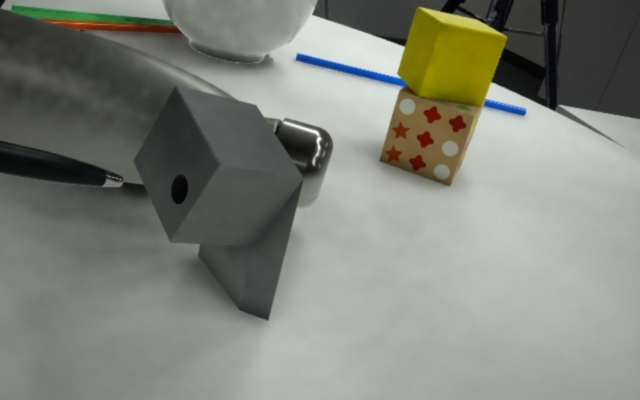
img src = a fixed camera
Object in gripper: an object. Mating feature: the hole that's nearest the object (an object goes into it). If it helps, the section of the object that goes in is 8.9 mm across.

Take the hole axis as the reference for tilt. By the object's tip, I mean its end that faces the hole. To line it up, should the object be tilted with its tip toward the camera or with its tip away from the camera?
Tilt it 2° with its tip toward the camera.
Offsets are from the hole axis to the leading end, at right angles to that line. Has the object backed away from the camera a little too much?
No
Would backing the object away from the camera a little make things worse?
No
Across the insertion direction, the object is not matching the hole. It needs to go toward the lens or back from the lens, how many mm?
Back from the lens, 1.7 mm.
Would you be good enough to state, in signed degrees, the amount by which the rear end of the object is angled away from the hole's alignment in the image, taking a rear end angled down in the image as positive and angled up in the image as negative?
-5°
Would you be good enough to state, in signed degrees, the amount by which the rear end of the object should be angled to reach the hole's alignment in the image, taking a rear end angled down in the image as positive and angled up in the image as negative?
+5°
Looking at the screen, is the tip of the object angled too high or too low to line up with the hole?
Too low
